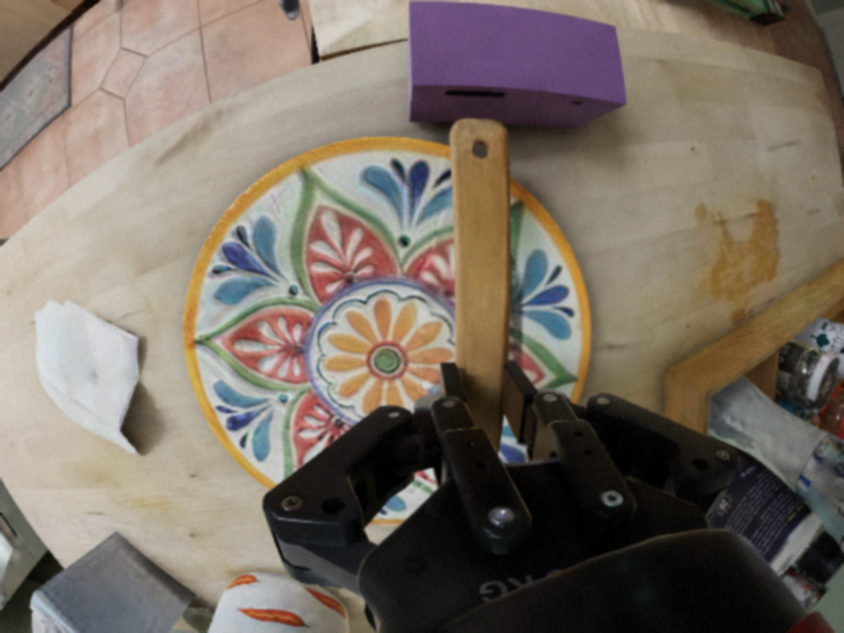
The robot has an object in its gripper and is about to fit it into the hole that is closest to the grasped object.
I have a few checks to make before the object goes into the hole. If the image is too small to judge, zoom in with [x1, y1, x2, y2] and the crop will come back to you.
[270, 30, 600, 360]
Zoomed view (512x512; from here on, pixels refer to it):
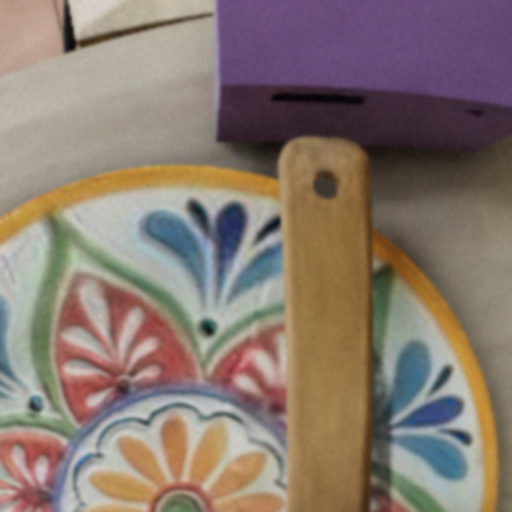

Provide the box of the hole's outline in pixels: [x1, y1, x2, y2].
[270, 92, 368, 104]

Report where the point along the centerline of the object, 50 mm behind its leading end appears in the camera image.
(326, 304)

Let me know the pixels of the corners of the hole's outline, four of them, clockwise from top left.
(273, 92), (368, 96), (362, 104), (270, 101)

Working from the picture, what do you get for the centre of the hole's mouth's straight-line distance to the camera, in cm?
18.6 cm

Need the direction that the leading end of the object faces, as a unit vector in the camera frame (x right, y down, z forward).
[0.00, -0.99, -0.10]

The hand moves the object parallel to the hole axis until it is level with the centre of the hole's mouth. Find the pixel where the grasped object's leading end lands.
(320, 95)

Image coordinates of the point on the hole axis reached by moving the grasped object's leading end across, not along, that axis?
(321, 143)

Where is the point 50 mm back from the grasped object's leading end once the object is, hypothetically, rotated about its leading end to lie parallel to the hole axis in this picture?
(328, 306)

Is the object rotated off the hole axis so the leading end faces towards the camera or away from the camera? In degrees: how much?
Away, 8 deg

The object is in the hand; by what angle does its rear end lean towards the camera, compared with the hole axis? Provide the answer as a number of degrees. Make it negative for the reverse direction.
8

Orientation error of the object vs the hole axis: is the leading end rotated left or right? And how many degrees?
Right, 1 deg

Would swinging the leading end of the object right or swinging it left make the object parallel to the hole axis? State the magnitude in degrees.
Left, 1 deg

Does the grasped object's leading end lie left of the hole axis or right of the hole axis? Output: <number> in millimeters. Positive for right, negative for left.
0.4

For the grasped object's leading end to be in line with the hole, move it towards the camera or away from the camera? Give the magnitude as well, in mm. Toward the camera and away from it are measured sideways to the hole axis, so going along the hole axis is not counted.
Away, 2.7 mm

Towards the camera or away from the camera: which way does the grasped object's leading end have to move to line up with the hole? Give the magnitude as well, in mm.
Away, 2.7 mm
